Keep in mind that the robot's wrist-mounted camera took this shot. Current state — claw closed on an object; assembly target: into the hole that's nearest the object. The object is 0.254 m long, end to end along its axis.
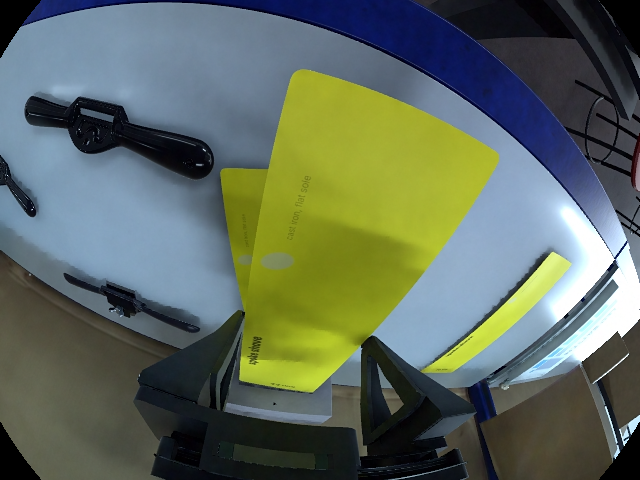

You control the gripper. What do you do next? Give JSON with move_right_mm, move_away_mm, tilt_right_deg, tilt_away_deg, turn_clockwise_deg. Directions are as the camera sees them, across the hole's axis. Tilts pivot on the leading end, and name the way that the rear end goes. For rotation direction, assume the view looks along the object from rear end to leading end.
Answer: {"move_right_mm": 0.2, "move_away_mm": -0.5, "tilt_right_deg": -3, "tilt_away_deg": 2, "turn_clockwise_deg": 0}
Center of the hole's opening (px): (276, 388)
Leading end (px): (276, 387)
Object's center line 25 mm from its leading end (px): (280, 380)
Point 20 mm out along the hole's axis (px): (278, 382)
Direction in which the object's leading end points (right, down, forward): [-0.29, 0.73, 0.62]
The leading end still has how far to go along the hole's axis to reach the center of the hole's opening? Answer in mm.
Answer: Unclear at this size: roughly 0 to 26 mm. A closer look would help.
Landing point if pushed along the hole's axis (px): (275, 388)
